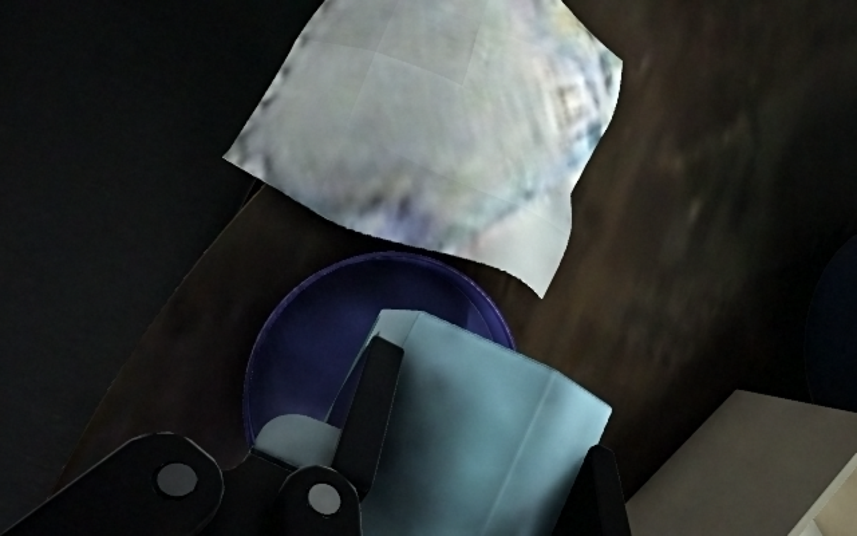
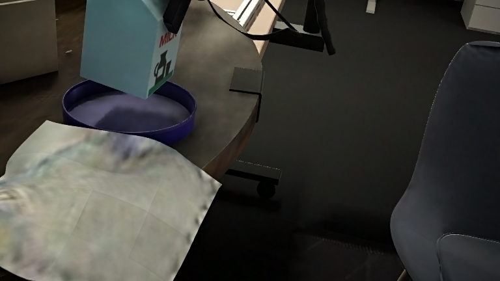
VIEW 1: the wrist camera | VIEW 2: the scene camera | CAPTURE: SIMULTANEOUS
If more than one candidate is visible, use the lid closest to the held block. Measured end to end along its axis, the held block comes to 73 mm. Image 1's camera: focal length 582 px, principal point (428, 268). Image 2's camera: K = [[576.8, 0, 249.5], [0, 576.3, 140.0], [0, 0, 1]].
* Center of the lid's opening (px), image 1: (394, 395)
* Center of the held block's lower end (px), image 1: (415, 419)
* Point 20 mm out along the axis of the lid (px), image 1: (412, 407)
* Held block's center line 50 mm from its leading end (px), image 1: (455, 461)
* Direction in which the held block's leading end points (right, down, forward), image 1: [-0.20, 0.07, 0.98]
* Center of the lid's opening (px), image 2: (130, 100)
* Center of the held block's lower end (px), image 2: (128, 76)
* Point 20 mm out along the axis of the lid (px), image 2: (131, 75)
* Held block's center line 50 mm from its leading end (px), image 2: (140, 8)
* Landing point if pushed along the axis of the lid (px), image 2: (128, 98)
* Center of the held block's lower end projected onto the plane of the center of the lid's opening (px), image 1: (398, 408)

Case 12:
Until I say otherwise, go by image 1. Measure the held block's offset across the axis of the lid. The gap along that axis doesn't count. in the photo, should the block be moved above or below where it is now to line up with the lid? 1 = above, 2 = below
1

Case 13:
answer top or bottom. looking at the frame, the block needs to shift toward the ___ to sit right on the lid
top

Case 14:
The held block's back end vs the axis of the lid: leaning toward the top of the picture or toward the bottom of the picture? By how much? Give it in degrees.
Up, 2°

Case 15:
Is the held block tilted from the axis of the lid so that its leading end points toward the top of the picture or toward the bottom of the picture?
Down

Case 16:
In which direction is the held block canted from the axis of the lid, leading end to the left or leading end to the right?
Right
